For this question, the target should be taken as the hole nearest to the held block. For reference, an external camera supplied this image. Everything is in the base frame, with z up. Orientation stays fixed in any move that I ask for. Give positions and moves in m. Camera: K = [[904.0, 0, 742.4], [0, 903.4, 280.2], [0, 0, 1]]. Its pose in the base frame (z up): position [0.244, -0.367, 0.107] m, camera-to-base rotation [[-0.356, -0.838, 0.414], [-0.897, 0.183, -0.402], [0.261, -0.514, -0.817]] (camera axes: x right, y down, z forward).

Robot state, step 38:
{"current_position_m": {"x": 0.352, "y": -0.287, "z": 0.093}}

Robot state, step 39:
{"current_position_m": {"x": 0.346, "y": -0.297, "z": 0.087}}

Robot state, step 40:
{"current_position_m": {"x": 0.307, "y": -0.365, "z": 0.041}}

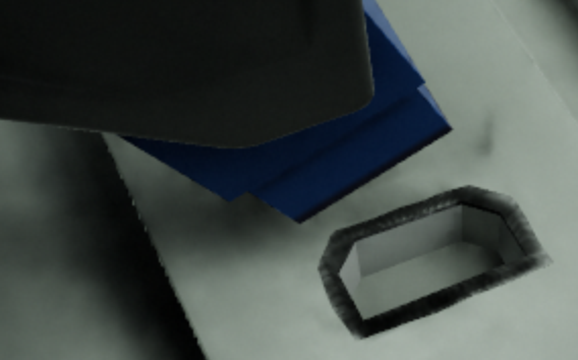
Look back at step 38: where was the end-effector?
{"x": 0.352, "y": -0.287, "z": 0.093}

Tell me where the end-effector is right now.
{"x": 0.307, "y": -0.365, "z": 0.041}

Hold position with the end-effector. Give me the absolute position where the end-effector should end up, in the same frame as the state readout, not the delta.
{"x": 0.307, "y": -0.365, "z": 0.041}
